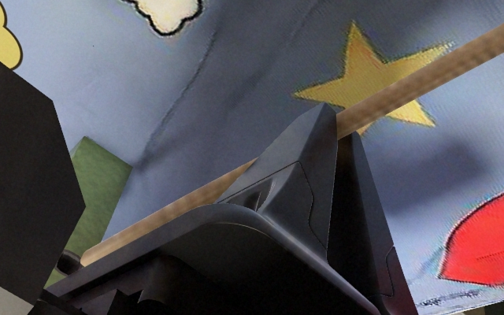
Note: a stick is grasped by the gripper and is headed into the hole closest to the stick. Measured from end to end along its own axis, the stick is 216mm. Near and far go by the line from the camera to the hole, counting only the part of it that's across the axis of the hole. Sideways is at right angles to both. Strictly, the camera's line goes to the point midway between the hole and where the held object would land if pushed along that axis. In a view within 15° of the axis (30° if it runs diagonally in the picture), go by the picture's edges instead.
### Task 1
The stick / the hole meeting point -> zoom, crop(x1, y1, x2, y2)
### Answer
crop(40, 210, 140, 310)
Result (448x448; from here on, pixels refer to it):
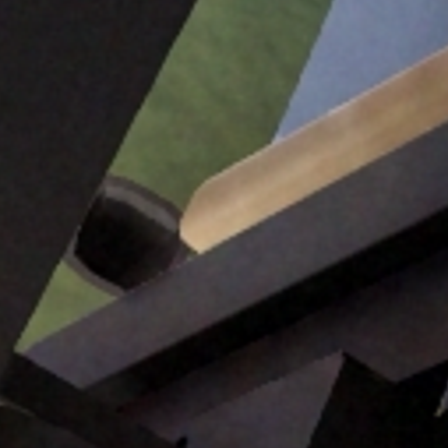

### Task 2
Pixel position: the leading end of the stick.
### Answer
(212, 226)

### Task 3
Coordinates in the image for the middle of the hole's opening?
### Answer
(128, 240)

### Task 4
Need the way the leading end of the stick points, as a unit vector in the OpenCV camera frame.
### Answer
[-0.67, 0.38, 0.64]

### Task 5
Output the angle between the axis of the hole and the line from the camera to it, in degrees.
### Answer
32°

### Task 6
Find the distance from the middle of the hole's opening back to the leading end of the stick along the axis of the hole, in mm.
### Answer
10 mm

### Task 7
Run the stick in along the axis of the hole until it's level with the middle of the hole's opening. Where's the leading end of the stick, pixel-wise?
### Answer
(161, 267)

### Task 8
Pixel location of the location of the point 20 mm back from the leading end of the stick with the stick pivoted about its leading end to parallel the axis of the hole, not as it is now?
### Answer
(326, 138)

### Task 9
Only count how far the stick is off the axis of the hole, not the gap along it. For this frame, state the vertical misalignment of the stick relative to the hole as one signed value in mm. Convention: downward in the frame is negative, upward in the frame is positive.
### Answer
-4 mm

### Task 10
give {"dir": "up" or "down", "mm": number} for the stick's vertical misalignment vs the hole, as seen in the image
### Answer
{"dir": "down", "mm": 4}

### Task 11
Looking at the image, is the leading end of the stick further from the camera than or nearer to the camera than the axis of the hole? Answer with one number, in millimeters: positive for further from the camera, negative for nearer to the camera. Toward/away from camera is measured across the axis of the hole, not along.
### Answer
+1

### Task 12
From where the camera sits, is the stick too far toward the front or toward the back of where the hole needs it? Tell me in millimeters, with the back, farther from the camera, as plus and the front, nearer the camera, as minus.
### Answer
+1 mm

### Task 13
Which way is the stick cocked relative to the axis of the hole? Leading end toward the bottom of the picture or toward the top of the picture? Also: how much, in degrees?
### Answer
up, 5°

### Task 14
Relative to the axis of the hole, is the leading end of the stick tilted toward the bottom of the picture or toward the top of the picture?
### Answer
up

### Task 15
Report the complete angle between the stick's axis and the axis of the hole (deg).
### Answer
6°
